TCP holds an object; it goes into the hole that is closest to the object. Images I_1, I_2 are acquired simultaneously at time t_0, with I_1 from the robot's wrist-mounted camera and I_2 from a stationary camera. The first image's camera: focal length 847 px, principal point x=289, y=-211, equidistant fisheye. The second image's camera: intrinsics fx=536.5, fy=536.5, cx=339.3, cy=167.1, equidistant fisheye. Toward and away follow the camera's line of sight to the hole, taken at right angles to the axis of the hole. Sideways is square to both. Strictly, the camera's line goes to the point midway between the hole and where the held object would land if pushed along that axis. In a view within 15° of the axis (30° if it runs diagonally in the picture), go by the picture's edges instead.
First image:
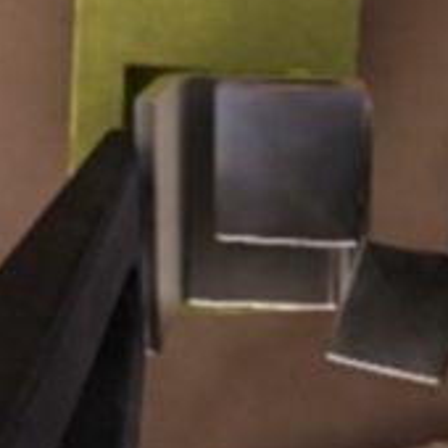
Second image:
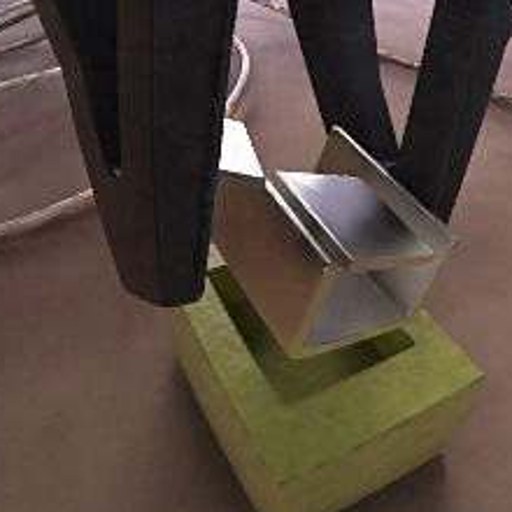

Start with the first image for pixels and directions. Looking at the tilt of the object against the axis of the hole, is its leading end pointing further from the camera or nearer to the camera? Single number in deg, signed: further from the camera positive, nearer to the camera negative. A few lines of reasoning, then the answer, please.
Leading end at x=261, y=192
20 mm back along its center line: x=251, y=245
If it were straight, that would be at x=301, y=251
The difference has a component of 26.7 px nearer to the camera
At about 7.97 px/mm, that's 26.7 / 7.97 = 3.4 mm
Its tail end leans asin(3.4 / 20) = 10° that way, so its leading end points further from the camera
=> 10

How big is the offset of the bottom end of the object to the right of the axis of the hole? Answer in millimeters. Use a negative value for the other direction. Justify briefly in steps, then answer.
Leading end at x=261, y=192, hole at x=213, y=175
Gap along the axis ≈ 13.7 mm
Pushed straight in, it lands at x=240, y=161
Its miss has a component of 30.7 px to the right
Scale that way ≈ 6.81 px/mm
Offset = 30.7 / 6.81 = 4.5 mm
=> 4.5

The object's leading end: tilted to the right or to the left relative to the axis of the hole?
right

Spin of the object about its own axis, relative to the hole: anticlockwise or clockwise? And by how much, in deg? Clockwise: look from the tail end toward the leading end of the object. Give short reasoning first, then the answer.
Across its leading end, its midline runs from x=169, y=188 to x=354, y=193
Matched to the hole, that would run from x=169, y=184 to x=353, y=197
So it's rolled about 3° anticlockwise
=> 3 degrees anticlockwise
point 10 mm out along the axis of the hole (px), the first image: x=225, y=198
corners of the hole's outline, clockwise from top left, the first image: x=124, y=63, x=310, y=69, x=295, y=272, x=117, y=275
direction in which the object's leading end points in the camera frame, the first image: [0.02, 0.17, 0.98]
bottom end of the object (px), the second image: x=297, y=271
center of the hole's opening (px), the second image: x=305, y=308
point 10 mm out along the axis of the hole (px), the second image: x=309, y=271
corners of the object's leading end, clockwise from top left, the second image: x=190, y=216, x=305, y=206, x=409, y=326, x=286, y=364
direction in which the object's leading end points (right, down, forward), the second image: [-0.35, 0.83, 0.43]
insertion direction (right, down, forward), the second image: [-0.11, 0.82, 0.57]
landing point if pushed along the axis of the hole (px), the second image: x=292, y=324

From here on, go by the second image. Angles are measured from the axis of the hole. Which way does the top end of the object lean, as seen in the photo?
Right

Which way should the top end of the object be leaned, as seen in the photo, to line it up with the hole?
Left
